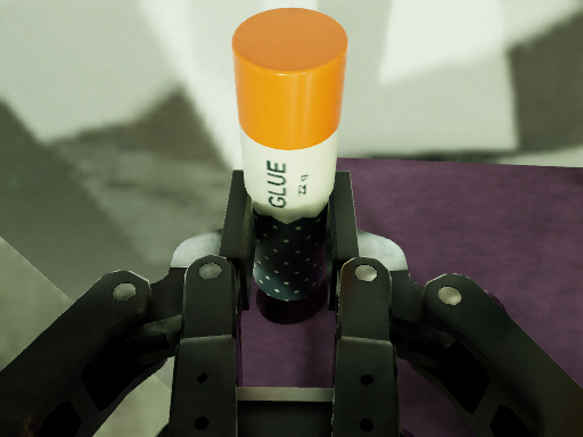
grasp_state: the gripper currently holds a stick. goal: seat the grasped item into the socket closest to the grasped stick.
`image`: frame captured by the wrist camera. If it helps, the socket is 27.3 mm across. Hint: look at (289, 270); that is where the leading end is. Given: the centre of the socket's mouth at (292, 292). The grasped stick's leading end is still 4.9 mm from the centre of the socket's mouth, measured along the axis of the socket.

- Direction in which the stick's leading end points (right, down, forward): [0.01, 0.62, 0.78]
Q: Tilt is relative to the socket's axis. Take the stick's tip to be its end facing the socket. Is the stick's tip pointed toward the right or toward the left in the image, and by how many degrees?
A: Toward the left, 11°
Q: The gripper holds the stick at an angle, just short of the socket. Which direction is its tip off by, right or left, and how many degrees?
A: Left, 11 degrees
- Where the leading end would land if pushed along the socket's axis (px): (292, 278)
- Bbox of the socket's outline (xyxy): [256, 262, 329, 324]
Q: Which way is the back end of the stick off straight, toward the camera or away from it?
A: Toward the camera, by 11°.
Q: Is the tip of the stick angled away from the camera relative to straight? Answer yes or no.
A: yes
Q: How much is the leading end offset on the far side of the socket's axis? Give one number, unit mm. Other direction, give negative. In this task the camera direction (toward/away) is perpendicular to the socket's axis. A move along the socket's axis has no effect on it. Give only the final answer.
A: +6.0
